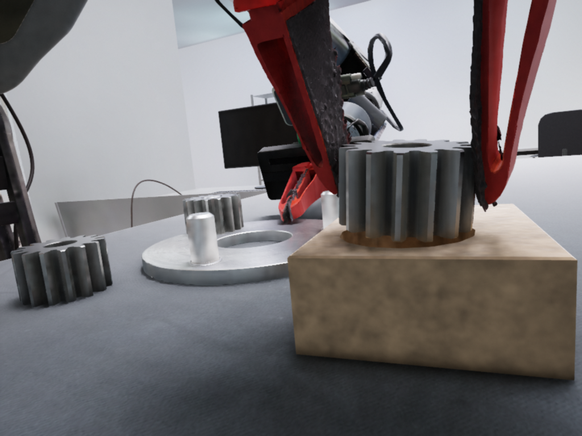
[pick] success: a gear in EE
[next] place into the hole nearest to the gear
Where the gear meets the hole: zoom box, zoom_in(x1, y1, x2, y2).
zoom_in(270, 50, 520, 300)
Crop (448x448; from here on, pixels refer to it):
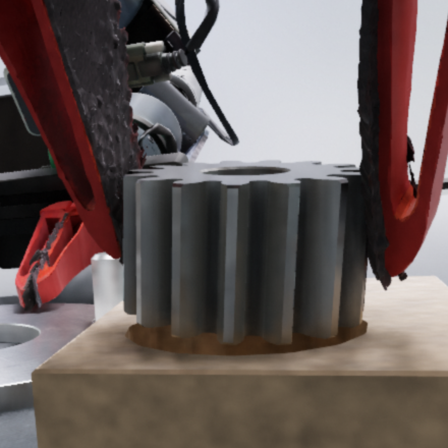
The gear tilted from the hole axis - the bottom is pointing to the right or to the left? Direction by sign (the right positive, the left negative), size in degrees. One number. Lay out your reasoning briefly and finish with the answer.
Bottom at (239, 308)
20 mm back along its center line: (242, 200)
If it were straight, that would be at (234, 200)
The difference has a component of 8.4 px to the right
At about 5.81 px/mm, that's 8.4 / 5.81 = 1.4 mm
Its tail end leans asin(1.4 / 20) = 4° that way, so its bottom points to the left
Final answer: -4
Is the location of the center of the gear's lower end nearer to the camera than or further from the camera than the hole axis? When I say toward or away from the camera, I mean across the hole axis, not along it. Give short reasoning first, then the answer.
Bottom at (239, 308), hole at (241, 326)
Gap along the axis ≈ 3.9 mm
Pushed straight in, it lands at (239, 329)
Its miss has a component of 2.6 px nearer to the camera
Scale that way ≈ 1.13 px/mm
Offset = 2.6 / 1.13 = 2.3 mm
Final answer: nearer
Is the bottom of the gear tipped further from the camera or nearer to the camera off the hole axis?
further
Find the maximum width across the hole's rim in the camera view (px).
243 px
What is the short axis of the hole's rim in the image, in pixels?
50 px
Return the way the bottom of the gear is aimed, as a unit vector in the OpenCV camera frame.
[0.04, 0.96, 0.27]
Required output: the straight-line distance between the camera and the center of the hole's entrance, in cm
14.3 cm
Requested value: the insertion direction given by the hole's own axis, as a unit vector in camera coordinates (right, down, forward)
[0.09, 0.98, 0.16]
